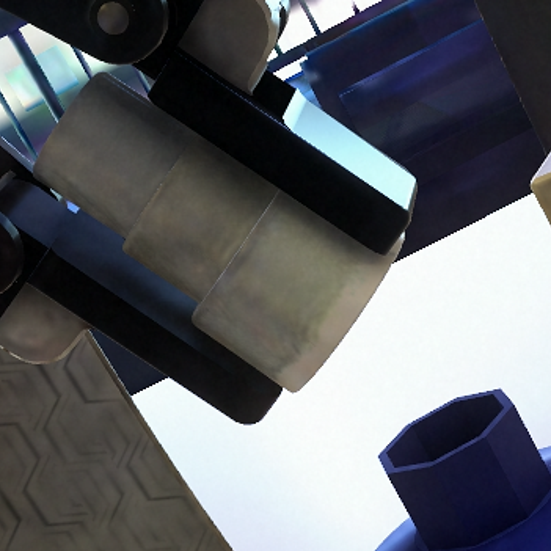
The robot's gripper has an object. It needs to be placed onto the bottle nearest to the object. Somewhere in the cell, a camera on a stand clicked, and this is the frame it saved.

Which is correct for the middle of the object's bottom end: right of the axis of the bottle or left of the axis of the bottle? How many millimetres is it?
left, 4.0 mm
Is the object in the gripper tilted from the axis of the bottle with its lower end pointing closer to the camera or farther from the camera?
closer
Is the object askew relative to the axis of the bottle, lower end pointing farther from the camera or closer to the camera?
closer
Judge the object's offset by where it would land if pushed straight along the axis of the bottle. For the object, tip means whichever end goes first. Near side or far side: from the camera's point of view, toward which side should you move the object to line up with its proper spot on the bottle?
Far side
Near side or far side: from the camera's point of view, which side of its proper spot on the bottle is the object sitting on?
Near side
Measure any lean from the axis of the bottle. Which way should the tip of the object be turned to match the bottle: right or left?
Left
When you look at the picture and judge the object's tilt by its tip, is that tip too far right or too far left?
The tip is too far right.
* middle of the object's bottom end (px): [349, 313]
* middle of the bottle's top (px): [444, 429]
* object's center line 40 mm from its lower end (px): [109, 147]
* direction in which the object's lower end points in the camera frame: [0.82, 0.56, 0.10]
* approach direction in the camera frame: [0.47, 0.84, 0.26]
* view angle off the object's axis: 84 degrees
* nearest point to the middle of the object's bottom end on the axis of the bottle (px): [370, 291]
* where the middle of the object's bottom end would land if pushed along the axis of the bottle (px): [425, 453]
